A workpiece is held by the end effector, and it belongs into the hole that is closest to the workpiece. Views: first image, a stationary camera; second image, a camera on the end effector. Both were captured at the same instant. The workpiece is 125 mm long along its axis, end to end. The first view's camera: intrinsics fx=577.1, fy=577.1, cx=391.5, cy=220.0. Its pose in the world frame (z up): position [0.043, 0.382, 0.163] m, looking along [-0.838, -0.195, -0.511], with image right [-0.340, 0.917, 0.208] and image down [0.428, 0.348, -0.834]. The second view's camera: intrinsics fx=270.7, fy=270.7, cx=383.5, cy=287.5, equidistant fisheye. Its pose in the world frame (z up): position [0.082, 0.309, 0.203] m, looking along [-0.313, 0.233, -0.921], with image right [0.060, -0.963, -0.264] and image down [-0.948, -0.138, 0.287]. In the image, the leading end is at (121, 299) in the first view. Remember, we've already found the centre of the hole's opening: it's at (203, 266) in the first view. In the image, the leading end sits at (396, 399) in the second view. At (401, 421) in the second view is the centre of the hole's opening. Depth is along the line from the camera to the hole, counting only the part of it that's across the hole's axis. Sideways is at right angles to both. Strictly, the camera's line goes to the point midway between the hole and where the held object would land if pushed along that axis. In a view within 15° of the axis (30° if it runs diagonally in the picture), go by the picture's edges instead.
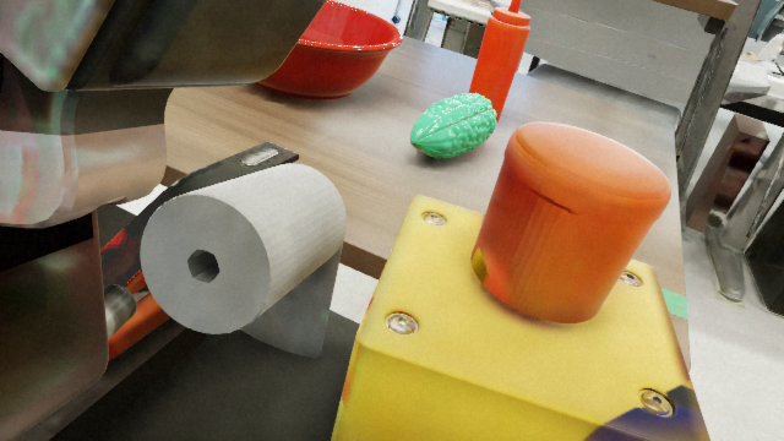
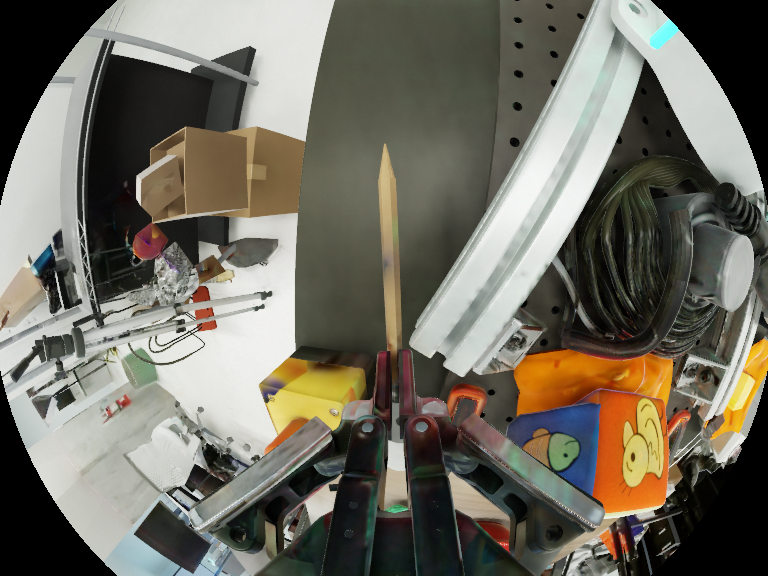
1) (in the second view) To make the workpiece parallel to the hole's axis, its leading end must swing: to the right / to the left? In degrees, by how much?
left, 0.8°

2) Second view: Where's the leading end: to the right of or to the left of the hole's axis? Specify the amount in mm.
left, 3.0 mm

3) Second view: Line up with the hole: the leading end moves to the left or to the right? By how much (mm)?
right, 3.0 mm

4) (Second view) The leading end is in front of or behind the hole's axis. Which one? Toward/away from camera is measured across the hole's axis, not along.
in front

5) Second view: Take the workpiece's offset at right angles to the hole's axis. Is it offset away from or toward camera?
Toward

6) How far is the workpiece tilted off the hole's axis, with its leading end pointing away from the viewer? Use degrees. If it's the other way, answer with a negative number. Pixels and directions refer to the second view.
-14.1
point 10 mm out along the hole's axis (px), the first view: (176, 280)
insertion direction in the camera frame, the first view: [0.24, -0.22, 0.95]
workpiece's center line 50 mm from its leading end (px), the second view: (393, 315)
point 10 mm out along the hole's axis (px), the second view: (401, 413)
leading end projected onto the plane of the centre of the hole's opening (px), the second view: (397, 426)
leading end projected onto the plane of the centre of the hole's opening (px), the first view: (215, 251)
